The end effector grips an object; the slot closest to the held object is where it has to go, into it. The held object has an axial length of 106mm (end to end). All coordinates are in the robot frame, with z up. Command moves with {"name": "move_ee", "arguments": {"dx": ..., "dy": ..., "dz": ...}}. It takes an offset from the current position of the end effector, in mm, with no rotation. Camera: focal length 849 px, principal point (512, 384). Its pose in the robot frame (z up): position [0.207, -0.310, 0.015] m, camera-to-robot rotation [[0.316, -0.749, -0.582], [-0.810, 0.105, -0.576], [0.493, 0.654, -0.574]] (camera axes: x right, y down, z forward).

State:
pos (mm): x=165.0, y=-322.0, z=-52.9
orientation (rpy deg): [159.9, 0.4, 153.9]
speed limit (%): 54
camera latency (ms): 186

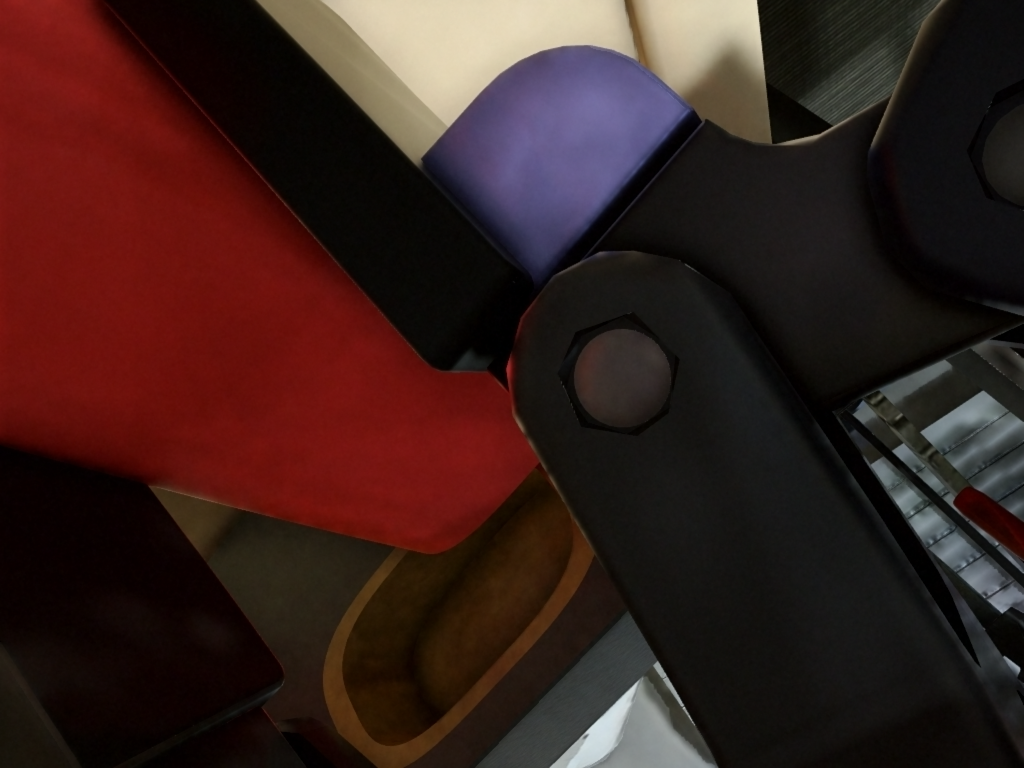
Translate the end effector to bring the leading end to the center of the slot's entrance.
{"name": "move_ee", "arguments": {"dx": -22.8, "dy": 6.9, "dz": 11.0}}
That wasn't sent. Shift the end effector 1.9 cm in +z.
{"name": "move_ee", "arguments": {"dx": 0.0, "dy": 0.0, "dz": 19.0}}
